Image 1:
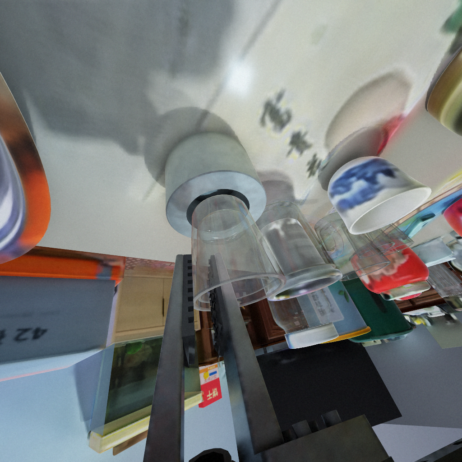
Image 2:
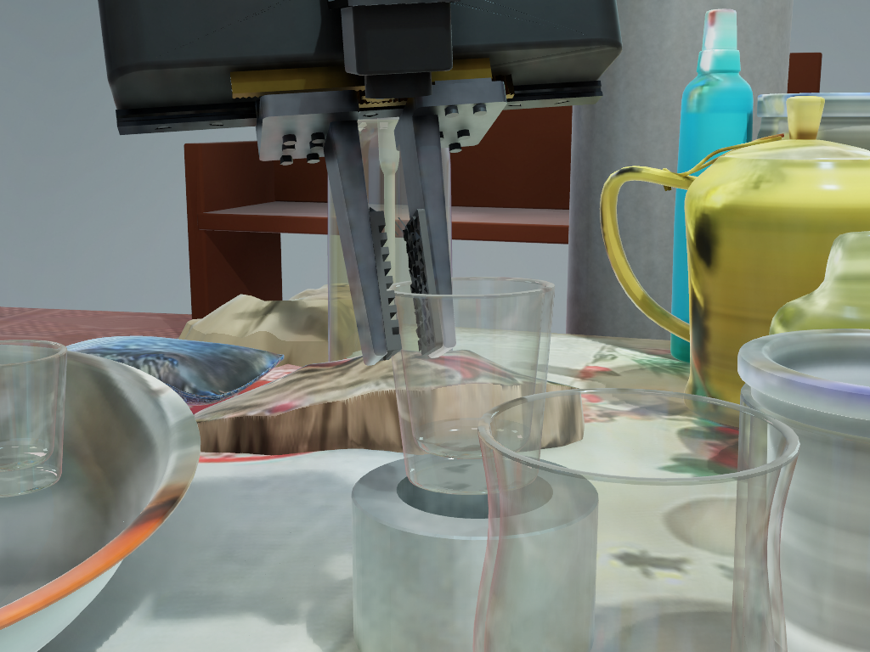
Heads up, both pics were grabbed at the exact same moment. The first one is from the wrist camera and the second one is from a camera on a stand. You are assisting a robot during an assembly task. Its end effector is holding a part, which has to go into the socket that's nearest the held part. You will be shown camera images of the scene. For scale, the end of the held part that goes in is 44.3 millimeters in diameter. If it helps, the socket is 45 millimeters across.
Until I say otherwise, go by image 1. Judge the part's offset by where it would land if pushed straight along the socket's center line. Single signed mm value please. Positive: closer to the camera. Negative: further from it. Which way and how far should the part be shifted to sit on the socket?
-1.8

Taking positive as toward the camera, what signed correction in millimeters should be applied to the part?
-1.8 mm

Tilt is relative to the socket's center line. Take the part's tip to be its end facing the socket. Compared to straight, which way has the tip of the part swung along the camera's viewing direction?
Away from the camera

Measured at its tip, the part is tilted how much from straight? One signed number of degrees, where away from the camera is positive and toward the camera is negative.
+3°

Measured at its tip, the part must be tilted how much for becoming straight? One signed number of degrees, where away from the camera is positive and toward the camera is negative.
-3°
